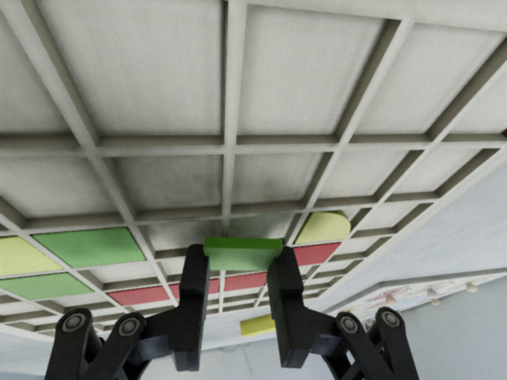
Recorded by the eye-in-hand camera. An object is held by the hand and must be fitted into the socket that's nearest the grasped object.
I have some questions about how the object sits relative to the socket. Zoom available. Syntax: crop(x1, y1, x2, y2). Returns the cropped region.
crop(150, 110, 370, 330)
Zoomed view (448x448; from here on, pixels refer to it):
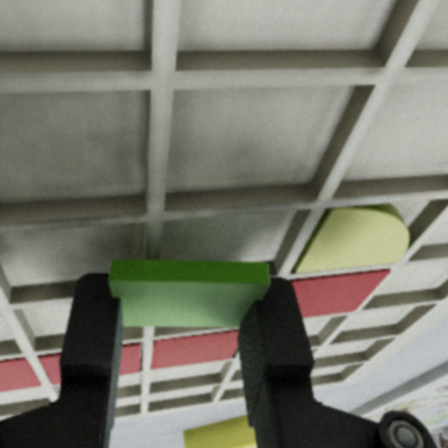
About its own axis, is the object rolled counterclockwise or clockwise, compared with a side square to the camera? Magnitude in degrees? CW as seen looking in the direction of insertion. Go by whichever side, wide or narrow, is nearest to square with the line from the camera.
3° clockwise
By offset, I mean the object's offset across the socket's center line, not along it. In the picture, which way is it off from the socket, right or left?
left
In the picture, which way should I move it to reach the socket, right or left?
right
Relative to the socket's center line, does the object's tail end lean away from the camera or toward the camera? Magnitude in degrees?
3° away
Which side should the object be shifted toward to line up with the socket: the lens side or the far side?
the far side
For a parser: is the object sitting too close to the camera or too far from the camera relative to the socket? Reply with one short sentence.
It is too close to the camera.
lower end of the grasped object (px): (186, 287)
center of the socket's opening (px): (228, 251)
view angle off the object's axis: 71°
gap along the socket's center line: 6 mm
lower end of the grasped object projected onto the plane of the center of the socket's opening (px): (182, 258)
